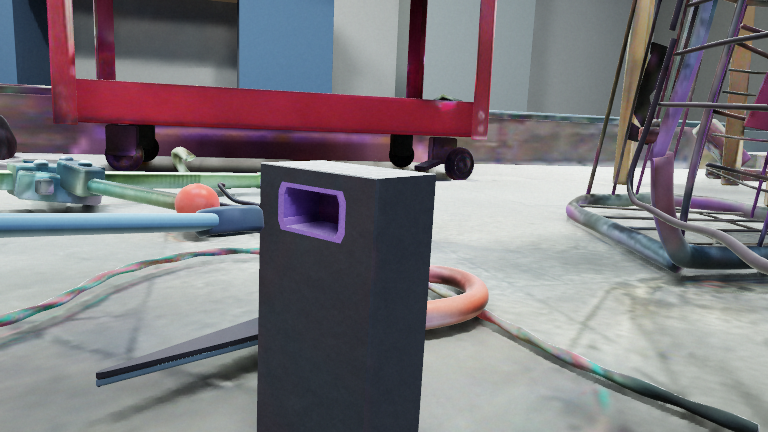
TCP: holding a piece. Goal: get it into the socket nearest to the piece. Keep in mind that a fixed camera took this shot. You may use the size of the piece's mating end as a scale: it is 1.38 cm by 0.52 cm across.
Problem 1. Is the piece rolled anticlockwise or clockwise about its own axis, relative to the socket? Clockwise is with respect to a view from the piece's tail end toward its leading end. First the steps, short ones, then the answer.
Across its leading end, its midline runs from (253, 209) to (256, 233)
Matched to the socket, that would run from (256, 209) to (253, 233)
So it's rolled about 16° anticlockwise
So: Anticlockwise

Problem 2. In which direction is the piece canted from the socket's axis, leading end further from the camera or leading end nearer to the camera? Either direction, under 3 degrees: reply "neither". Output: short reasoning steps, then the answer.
If it were straight, the piece would be seen about 52° from end-on
It's seen about 48° from end-on
Its tail end leans 52 - 48 = 4° nearer to the camera, so its leading end points further from the camera
So: Further

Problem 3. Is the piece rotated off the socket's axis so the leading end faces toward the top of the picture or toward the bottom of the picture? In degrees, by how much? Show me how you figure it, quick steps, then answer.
Leading end at (254, 221)
30 mm back along its center line: (121, 223)
If it were straight, that would be at (116, 240)
The difference has a component of 15.7 px toward the top of the picture
At about 5.81 px/mm, that's 15.7 / 5.81 = 2.7 mm
Its tail end leans asin(2.7 / 30) = 5° that way, so its leading end points toward the bottom of the picture
So: 5 degrees down

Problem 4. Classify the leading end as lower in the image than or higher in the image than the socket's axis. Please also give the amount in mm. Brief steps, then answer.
Leading end at (254, 221), socket at (310, 211)
Gap along the axis ≈ 14.8 mm
Pushed straight in, it lands at (305, 214)
Its miss has a component of 2.6 px toward the bottom of the picture
Scale that way ≈ 4.24 px/mm
Offset = 2.6 / 4.24 = 0.6 mm
So: 0.6 mm lower

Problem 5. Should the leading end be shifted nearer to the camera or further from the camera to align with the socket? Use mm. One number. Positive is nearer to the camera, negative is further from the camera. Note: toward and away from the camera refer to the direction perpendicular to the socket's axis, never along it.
1.8

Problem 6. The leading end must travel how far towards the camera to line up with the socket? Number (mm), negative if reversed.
1.8
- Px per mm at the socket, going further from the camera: 3.0
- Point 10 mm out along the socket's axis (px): (277, 215)
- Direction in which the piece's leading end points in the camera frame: [0.57, -0.01, 0.82]
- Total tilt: 7 degrees
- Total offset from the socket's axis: 1.9 mm
